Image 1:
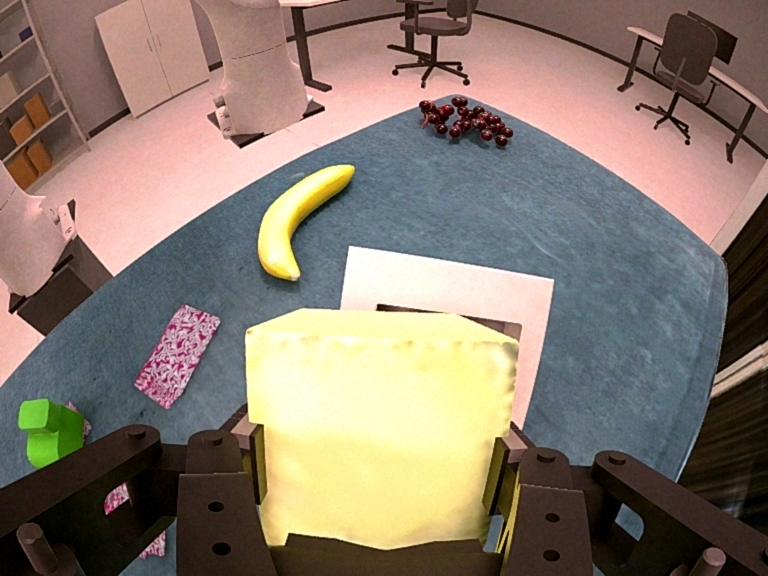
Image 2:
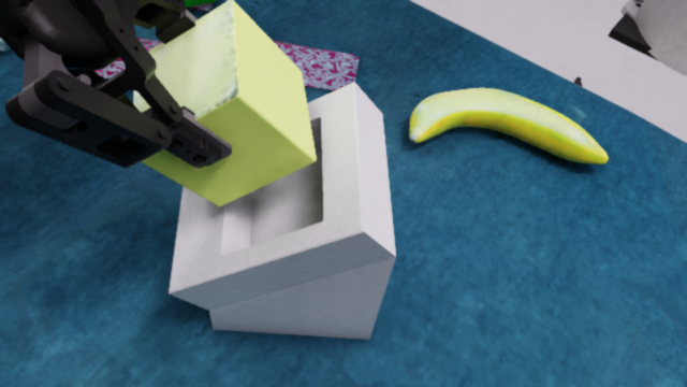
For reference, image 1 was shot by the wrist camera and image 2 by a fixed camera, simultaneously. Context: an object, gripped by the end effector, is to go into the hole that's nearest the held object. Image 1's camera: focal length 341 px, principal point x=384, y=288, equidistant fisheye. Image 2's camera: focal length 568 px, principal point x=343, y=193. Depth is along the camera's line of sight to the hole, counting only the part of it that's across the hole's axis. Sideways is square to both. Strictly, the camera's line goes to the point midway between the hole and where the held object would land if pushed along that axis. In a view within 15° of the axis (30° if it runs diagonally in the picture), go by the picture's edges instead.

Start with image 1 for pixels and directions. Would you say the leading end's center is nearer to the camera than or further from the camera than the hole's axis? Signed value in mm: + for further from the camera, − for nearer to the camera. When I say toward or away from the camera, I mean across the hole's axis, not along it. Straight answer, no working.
-7
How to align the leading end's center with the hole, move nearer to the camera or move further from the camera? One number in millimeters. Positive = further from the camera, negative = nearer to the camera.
7
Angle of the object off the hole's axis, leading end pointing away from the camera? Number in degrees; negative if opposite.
1
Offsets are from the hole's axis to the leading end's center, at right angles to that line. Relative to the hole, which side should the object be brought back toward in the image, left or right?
Right
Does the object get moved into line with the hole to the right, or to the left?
right
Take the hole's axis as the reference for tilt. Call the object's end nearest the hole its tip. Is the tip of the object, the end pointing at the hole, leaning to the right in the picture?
No
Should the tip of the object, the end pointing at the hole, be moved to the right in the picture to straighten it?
Yes
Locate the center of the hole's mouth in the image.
x=438, y=386
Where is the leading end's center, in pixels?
x=375, y=387
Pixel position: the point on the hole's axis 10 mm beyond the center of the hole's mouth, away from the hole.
x=441, y=393
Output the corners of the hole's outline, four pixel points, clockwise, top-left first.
x=375, y=302, x=523, y=323, x=491, y=455, x=355, y=441
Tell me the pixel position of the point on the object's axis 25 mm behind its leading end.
x=375, y=407
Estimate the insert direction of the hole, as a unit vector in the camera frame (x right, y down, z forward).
[0.03, -0.05, 1.00]
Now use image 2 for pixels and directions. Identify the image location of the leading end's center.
x=262, y=138
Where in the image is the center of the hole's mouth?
x=271, y=185
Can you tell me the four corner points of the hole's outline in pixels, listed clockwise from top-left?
x=229, y=156, x=321, y=116, x=323, y=221, x=220, y=256
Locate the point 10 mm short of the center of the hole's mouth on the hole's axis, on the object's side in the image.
x=260, y=177
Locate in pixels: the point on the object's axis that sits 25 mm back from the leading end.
x=236, y=118
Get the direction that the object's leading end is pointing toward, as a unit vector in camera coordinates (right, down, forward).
[0.49, 0.40, 0.77]
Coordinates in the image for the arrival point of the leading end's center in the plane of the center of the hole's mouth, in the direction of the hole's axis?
x=270, y=145
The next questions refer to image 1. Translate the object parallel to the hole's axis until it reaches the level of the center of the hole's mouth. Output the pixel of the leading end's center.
x=376, y=381
